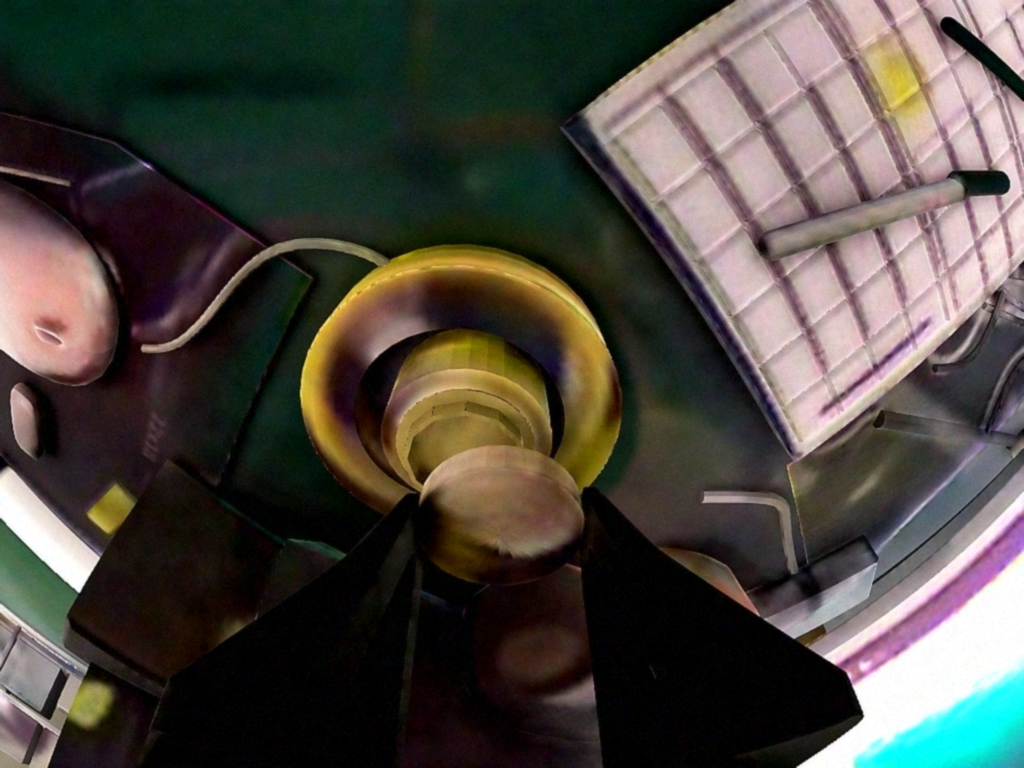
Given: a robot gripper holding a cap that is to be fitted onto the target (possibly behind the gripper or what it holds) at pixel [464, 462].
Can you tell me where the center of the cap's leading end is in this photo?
(500, 510)
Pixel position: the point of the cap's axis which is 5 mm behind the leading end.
(500, 524)
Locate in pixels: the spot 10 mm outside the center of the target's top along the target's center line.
(461, 487)
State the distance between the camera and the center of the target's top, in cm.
13.3 cm
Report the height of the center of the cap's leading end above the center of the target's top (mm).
17.5
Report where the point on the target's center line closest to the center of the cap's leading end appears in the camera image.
(460, 508)
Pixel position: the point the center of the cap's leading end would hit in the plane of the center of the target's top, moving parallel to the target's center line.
(500, 464)
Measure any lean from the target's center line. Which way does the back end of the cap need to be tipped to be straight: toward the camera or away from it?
The back end needs to be tipped away from the camera.
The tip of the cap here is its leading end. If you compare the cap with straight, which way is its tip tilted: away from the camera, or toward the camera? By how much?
Away from the camera, 2.9 degrees
